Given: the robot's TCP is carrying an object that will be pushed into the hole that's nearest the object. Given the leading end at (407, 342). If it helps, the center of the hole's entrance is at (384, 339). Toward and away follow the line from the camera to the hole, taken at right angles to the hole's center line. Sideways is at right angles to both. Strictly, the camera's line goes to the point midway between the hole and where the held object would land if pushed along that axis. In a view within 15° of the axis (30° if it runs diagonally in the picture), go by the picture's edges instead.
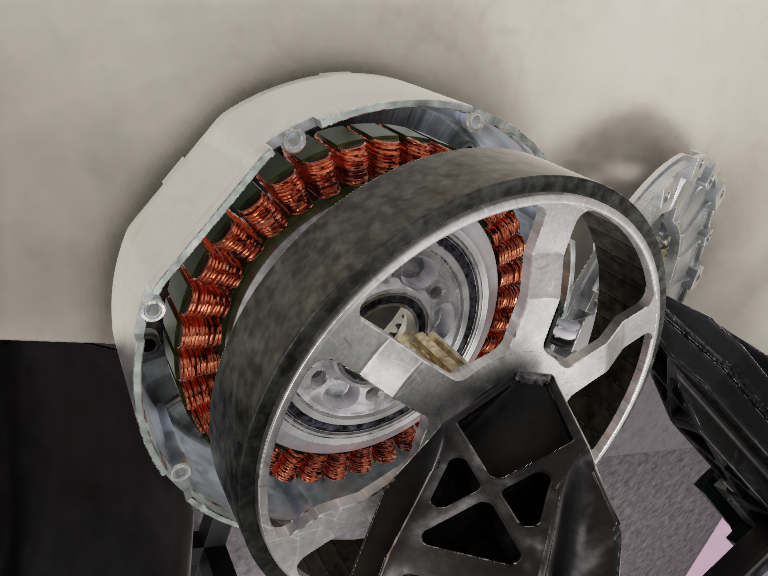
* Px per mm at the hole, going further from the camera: 3.6
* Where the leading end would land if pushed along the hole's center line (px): (402, 337)
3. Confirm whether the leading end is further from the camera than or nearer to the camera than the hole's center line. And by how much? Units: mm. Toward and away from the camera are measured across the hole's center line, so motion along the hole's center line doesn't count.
3.3 mm further
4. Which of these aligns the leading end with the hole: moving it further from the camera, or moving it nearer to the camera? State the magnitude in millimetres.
3.3 mm nearer
